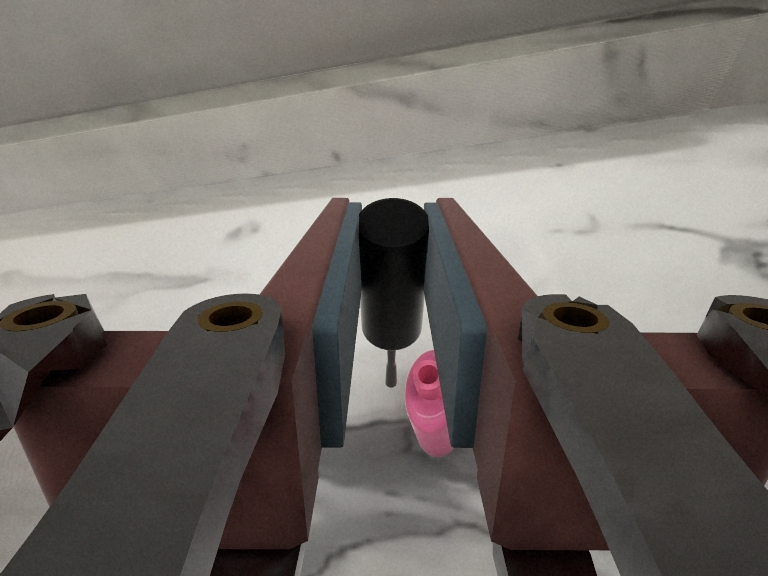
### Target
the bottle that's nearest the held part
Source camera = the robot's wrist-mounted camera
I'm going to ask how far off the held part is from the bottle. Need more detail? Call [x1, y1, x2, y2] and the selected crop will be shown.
[320, 290, 480, 450]
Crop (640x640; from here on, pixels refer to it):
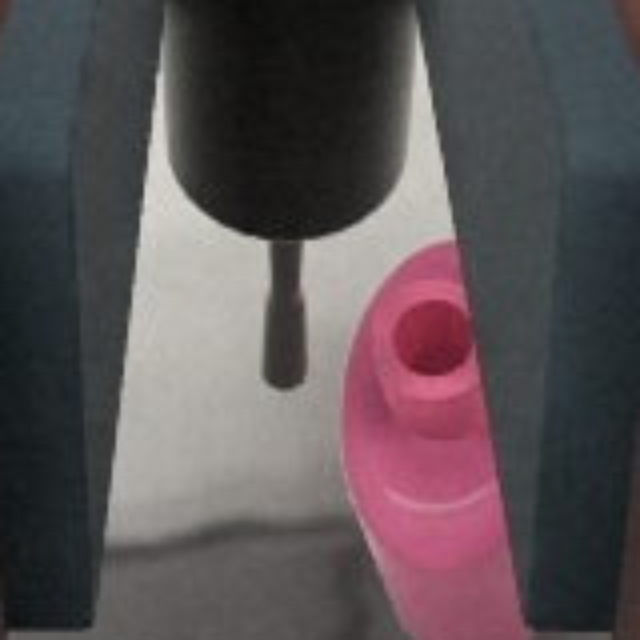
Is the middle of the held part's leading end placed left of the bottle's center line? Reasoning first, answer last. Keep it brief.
Bottom at (284, 369), bottle at (432, 338)
Gap along the axis ≈ 8.0 mm
Pushed straight in, it lands at (300, 402)
Its miss has a component of 147.1 px left
Scale that way ≈ 11.45 px/mm
Offset = 147.1 / 11.45 = 12.8 mm
So: yes
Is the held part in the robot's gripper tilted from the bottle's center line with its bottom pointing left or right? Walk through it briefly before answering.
Bottom at (284, 369)
30 mm back along its center line: (287, 168)
If it were straight, that would be at (211, 212)
The difference has a component of 85.5 px right
At about 14.26 px/mm, that's 85.5 / 14.26 = 6.0 mm
Its back end leans asin(6.0 / 30) = 12° that way, so its bottom points left
So: left
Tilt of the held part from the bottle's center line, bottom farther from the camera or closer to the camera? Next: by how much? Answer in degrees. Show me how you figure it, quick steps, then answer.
Bottom at (284, 369)
30 mm back along its center line: (287, 168)
If it were straight, that would be at (211, 212)
The difference has a component of 19.7 px farther from the camera
At about 12.55 px/mm, that's 19.7 / 12.55 = 1.6 mm
Its back end leans asin(1.6 / 30) = 3° that way, so its bottom points closer to the camera
So: 3° closer
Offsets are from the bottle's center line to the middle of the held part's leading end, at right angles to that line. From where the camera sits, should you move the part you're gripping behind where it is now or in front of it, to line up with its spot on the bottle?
Behind
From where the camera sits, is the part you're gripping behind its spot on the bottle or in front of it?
In front
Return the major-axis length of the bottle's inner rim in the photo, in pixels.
82
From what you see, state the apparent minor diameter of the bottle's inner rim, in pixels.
77
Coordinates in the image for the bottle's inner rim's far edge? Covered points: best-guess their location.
(418, 302)
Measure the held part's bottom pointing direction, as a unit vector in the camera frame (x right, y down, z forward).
[0.01, 0.63, 0.77]
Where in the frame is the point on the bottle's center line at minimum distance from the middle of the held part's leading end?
(423, 301)
